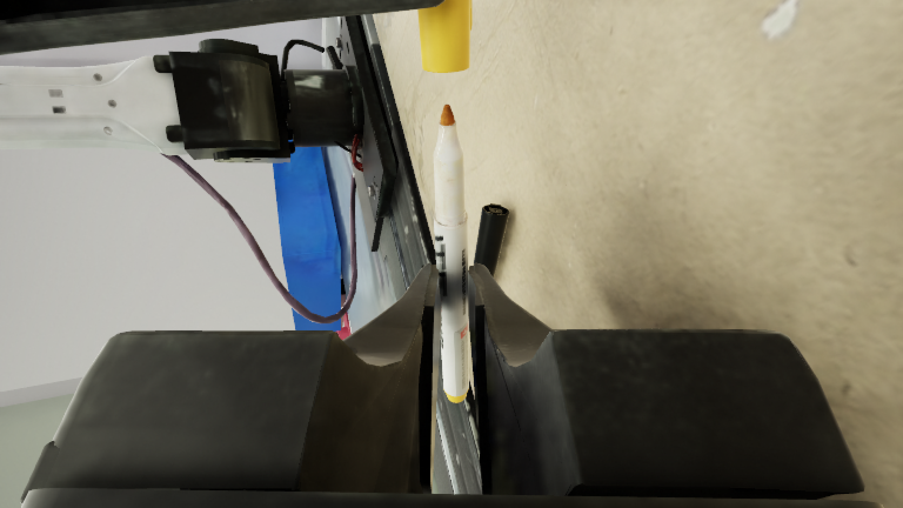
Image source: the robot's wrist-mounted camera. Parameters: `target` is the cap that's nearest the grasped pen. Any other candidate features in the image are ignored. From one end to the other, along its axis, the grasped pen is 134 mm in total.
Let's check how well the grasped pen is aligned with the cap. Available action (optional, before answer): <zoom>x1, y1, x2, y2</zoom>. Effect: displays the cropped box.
<zoom>380, 40, 570, 230</zoom>
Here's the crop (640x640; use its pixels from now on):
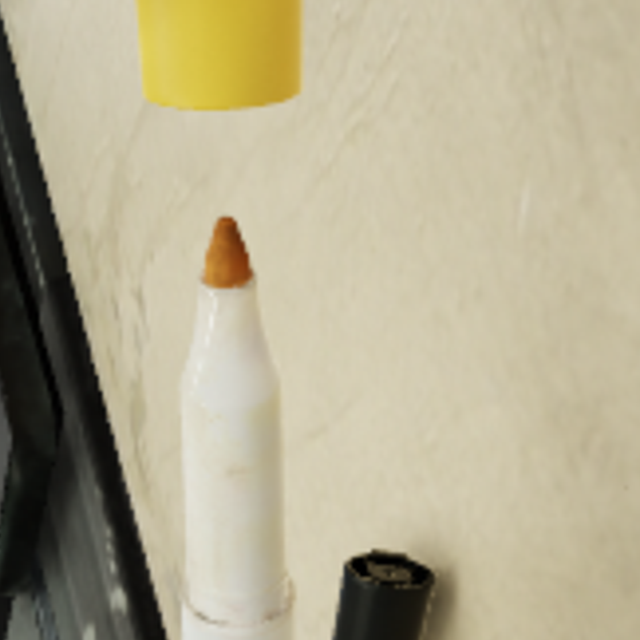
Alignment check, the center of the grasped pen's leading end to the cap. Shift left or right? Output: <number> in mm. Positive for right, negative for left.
0
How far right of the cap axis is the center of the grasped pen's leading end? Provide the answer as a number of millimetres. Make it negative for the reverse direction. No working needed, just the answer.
0
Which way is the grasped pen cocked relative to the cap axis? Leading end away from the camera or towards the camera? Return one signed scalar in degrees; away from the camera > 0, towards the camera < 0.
-10
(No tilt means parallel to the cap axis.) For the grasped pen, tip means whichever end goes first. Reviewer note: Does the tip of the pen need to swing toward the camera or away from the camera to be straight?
The tip needs to swing 10° away from the camera.
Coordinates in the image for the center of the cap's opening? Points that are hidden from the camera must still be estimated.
(222, 92)
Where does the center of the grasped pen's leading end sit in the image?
(226, 217)
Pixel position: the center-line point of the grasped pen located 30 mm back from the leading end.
(237, 556)
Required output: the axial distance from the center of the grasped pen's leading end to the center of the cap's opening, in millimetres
8 mm
